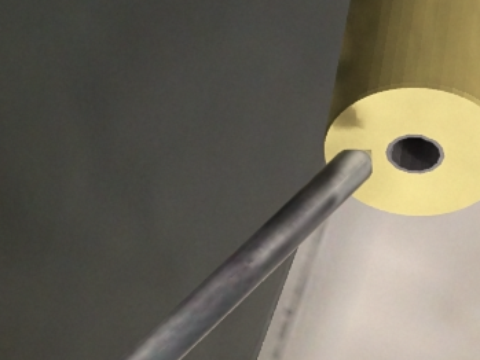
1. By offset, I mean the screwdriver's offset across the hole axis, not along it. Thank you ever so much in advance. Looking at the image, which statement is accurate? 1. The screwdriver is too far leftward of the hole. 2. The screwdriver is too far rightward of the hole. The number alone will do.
1
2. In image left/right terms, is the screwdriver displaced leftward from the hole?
Yes
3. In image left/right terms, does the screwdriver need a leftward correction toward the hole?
No
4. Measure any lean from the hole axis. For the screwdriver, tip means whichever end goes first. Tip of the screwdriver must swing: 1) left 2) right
1
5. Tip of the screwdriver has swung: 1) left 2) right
2
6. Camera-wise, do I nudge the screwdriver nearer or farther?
farther
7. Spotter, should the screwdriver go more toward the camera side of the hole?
No
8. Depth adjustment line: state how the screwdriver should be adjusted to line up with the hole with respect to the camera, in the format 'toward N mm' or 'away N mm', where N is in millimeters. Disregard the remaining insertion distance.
away 2.2 mm
